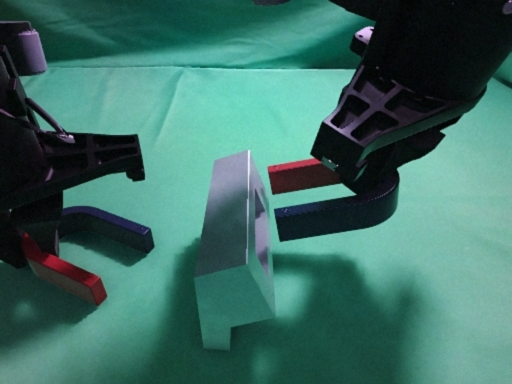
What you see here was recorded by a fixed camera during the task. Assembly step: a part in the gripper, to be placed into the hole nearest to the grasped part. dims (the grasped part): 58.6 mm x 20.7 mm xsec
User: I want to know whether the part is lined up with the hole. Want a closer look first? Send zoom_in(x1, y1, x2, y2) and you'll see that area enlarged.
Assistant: zoom_in(240, 90, 460, 310)
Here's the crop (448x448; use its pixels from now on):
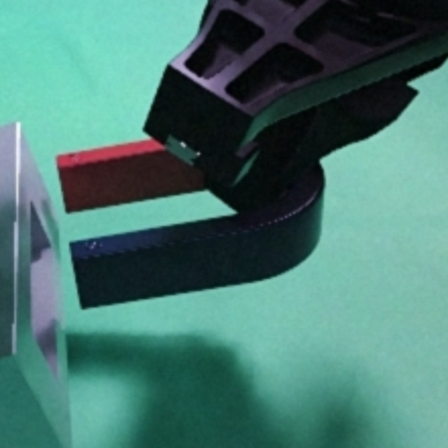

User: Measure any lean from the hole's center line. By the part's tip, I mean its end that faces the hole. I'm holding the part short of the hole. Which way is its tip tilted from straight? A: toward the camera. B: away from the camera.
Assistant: A

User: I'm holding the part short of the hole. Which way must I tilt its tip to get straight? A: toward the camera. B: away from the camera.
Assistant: B

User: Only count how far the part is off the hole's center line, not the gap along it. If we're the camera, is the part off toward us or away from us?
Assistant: away from us

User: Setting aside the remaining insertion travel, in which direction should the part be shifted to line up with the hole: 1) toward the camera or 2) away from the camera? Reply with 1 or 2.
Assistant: 1

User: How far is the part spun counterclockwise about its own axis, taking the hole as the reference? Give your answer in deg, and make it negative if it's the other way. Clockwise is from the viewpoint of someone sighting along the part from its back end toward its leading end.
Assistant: 0

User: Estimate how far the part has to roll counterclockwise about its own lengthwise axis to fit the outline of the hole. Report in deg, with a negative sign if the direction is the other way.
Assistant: 0
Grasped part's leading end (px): (65, 226)
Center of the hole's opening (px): (43, 283)
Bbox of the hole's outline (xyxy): [30, 198, 58, 385]
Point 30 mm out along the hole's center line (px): (142, 256)
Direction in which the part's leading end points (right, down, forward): [-0.98, 0.17, 0.07]
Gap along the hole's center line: 8 mm
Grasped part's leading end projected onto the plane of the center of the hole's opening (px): (42, 233)
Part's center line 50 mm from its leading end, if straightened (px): (219, 182)
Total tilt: 10 deg
